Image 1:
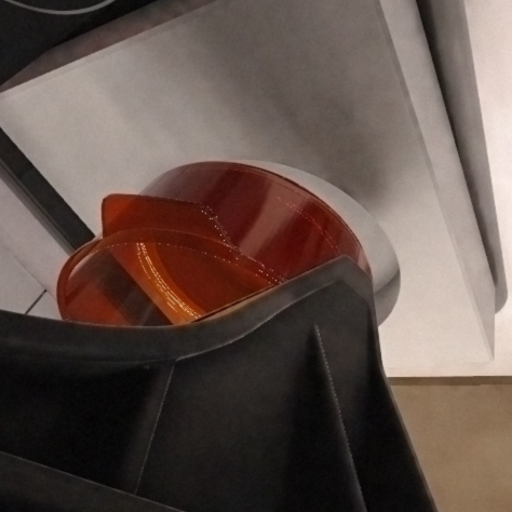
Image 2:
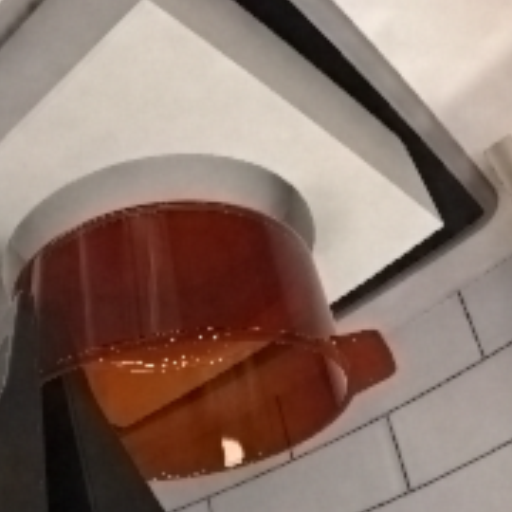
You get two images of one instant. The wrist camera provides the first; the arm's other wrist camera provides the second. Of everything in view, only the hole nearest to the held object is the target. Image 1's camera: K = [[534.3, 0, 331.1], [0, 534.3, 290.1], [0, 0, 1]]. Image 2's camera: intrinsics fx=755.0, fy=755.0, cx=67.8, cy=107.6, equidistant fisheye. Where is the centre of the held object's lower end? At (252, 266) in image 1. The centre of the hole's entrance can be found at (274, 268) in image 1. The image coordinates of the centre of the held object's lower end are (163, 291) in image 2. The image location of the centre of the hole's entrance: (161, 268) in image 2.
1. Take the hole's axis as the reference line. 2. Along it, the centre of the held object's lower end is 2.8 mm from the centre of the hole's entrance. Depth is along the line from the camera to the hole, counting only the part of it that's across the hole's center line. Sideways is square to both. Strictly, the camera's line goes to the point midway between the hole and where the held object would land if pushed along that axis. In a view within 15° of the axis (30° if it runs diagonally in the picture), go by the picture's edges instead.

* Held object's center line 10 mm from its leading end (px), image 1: (241, 288)
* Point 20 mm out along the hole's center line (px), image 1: (255, 314)
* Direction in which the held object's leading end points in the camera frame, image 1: [0.24, -0.69, 0.69]
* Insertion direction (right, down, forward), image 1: [0.21, -0.72, 0.66]
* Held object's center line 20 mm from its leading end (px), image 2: (172, 357)
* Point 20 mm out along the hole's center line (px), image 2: (172, 332)
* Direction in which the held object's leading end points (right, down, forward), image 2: [-0.03, -0.68, 0.73]
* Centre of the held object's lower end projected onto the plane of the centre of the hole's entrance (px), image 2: (162, 283)
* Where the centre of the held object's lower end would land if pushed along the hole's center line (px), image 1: (255, 260)

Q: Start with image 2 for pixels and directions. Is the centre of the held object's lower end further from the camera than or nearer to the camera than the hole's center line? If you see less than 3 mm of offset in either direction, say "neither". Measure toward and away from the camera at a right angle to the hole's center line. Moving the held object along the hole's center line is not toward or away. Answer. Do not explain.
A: Further

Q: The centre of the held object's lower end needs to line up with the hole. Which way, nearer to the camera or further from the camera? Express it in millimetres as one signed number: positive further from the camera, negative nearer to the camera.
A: -7

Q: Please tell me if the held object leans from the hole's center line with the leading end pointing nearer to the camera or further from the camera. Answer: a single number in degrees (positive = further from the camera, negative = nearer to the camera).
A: -2

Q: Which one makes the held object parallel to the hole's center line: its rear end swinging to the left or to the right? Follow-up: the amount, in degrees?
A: Right, 2°

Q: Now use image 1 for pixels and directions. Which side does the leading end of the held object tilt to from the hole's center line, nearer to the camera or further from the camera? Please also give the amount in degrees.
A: Further, 2°

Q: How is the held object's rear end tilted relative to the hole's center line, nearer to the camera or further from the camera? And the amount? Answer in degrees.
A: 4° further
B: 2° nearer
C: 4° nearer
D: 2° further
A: B
